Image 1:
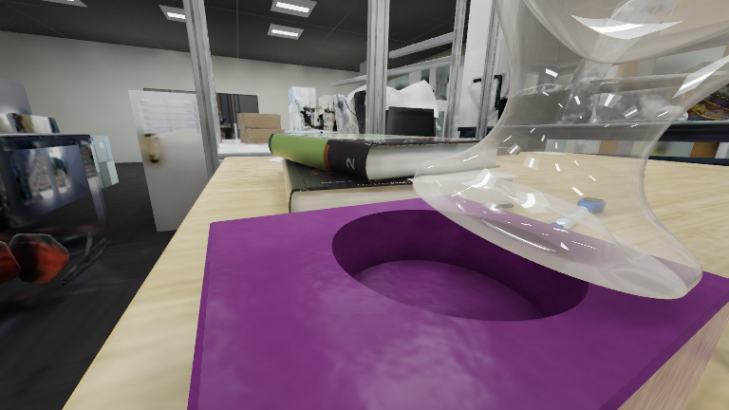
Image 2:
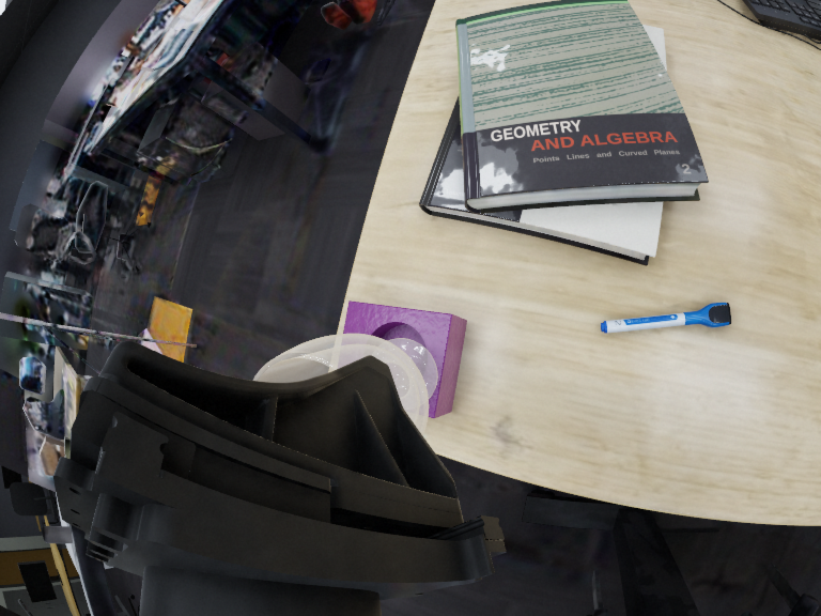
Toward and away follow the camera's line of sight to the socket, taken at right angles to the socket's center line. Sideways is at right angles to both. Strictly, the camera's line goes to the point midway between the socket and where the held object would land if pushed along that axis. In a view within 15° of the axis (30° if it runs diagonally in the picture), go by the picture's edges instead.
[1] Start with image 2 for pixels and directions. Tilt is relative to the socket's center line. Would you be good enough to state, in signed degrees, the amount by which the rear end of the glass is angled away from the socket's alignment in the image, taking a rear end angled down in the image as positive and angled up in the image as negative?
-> +12°
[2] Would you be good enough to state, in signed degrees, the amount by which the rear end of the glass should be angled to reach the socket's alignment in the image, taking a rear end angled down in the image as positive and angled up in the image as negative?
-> -12°
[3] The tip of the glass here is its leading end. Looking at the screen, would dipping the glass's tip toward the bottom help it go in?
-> Yes
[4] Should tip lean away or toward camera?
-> toward
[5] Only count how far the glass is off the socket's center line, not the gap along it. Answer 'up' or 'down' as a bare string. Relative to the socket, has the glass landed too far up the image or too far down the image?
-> down
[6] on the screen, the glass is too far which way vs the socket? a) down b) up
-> a
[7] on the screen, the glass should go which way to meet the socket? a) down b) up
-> b
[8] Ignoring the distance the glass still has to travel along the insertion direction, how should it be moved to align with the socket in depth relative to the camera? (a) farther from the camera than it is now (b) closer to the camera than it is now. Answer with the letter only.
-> a
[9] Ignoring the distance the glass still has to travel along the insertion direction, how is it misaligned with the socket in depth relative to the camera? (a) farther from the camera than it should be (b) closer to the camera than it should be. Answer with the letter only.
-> b
